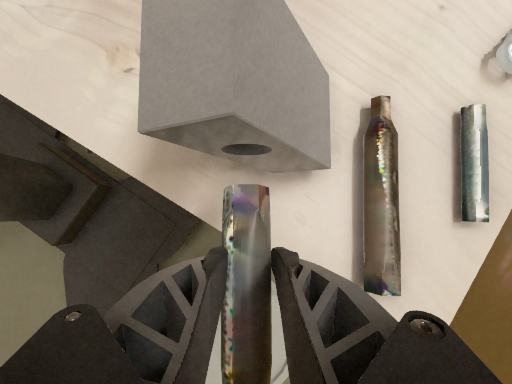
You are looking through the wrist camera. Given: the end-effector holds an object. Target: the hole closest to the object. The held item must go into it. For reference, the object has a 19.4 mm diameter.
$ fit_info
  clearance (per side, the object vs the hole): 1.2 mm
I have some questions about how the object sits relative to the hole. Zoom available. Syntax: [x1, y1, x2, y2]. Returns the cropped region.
[60, 80, 350, 370]
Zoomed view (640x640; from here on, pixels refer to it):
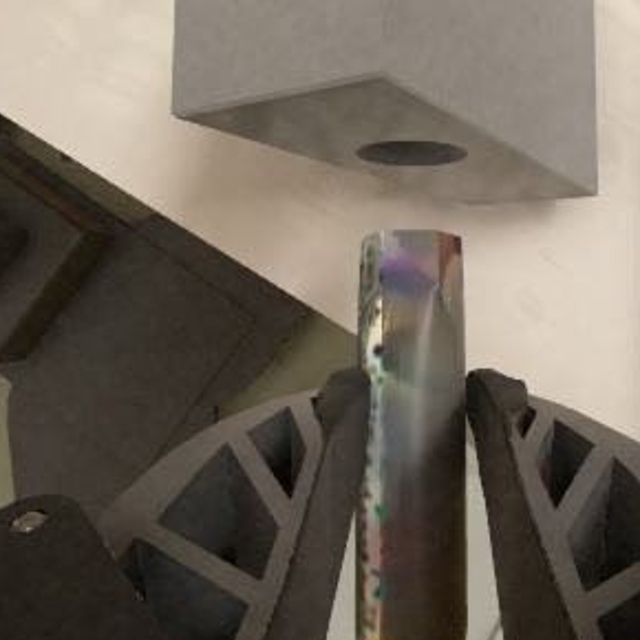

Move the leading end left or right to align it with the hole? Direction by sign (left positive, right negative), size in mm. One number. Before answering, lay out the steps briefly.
Leading end at (411, 236), hole at (411, 154)
Gap along the axis ≈ 16.5 mm
Pushed straight in, it lands at (411, 147)
Its miss has a component of 0.5 px right
Scale that way ≈ 5.31 px/mm
Offset = 0.5 / 5.31 = 0.1 mm
So: 0.1
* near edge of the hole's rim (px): (411, 140)
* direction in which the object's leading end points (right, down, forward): [-0.01, -0.99, 0.13]
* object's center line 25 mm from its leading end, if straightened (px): (411, 376)
